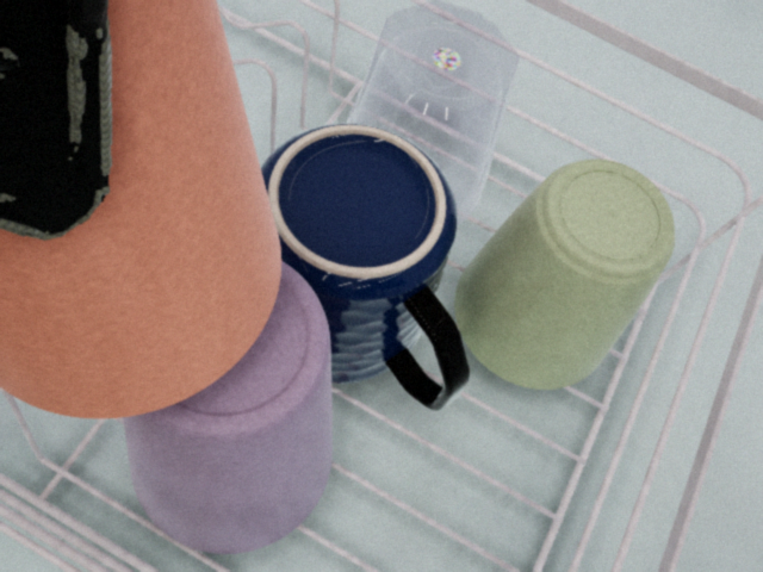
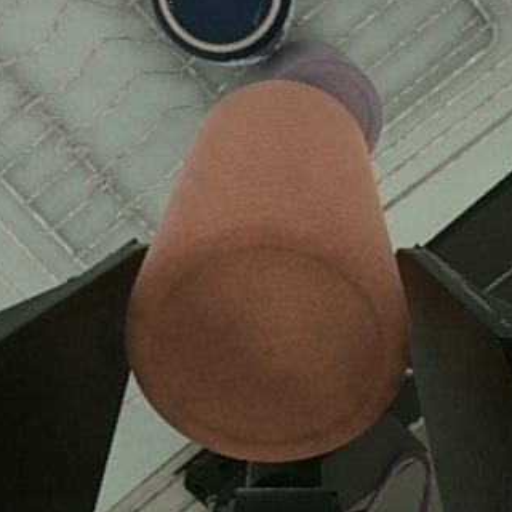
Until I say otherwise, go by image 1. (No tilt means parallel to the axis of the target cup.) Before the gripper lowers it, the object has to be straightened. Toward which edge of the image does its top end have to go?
Right
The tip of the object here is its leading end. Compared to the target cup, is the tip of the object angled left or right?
Right.
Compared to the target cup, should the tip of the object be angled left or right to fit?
Left.
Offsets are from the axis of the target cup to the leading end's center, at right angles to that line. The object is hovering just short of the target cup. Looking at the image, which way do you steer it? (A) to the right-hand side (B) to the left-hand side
A
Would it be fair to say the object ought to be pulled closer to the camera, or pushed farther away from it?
pulled
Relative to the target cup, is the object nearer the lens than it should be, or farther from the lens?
Farther
